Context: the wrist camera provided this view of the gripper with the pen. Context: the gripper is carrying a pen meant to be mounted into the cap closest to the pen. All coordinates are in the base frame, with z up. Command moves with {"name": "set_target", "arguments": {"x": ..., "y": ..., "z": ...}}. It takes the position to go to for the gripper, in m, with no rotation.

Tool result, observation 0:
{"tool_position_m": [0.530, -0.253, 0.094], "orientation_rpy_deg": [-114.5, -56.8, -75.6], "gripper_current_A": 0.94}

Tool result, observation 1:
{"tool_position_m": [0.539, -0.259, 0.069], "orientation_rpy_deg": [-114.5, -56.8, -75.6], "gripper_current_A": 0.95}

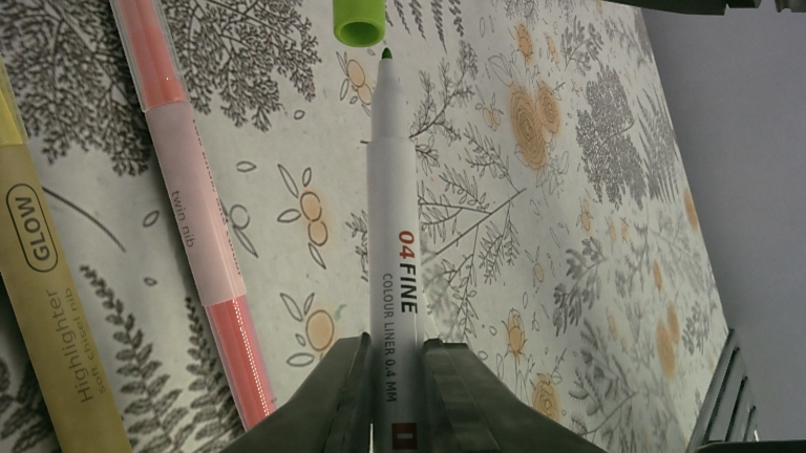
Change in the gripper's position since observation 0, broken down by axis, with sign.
[0.009, -0.006, -0.025]
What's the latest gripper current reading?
0.95 A
